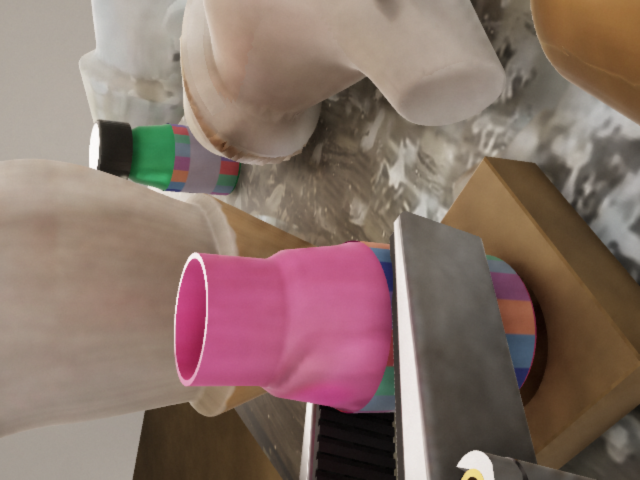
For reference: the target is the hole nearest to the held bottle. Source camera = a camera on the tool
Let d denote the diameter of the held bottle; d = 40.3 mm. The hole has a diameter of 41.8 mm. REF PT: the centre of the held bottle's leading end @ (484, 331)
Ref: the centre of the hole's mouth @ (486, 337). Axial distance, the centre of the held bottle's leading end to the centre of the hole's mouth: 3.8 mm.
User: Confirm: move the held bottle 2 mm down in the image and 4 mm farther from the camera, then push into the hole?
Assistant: Not yet. Swing the held bottle's tail end 4° down in the image and 4° closer to the camera, pivoting on its leading end. Then make that move, and guide it straight in.
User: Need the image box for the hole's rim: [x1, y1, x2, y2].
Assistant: [436, 261, 547, 416]
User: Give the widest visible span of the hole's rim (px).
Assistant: 156
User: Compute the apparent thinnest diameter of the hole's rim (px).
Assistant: 111
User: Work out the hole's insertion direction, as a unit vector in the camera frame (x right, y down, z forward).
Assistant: [0.87, 0.03, 0.49]
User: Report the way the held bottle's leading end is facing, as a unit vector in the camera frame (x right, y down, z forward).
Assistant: [0.90, 0.09, 0.42]
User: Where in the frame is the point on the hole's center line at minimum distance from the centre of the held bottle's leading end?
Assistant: (475, 338)
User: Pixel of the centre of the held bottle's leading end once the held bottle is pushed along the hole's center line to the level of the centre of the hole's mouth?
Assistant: (495, 330)
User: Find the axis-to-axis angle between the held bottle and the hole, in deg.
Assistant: 6
